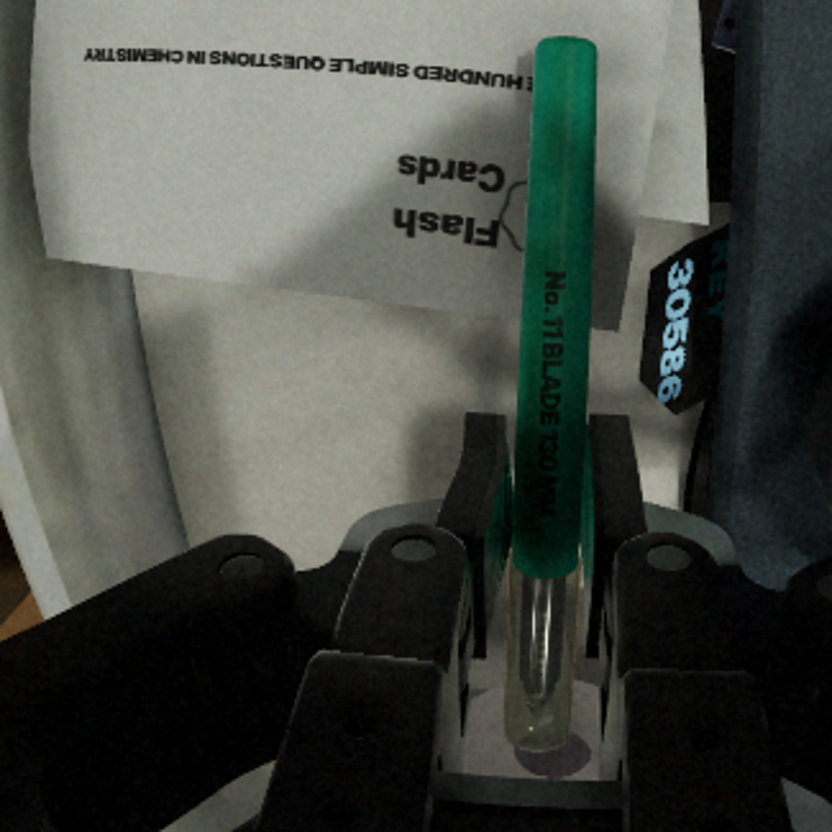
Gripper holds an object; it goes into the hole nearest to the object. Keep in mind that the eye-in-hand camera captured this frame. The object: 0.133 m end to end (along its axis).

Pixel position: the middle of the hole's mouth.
(552, 752)
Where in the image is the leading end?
(536, 746)
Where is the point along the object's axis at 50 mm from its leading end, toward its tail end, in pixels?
(546, 536)
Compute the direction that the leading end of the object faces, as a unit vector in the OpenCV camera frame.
[-0.04, 0.99, 0.16]
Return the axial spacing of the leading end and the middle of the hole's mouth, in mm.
3.8 mm
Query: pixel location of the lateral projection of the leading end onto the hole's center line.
(553, 741)
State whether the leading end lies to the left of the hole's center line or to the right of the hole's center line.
left
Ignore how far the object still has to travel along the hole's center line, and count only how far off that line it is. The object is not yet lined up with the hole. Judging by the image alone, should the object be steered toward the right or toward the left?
Toward the right
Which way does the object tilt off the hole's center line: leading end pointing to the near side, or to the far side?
near side
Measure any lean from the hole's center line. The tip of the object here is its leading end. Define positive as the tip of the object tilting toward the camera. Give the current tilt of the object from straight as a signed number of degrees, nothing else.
8
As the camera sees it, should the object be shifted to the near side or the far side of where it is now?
the far side
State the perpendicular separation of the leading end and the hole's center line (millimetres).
3.9 mm
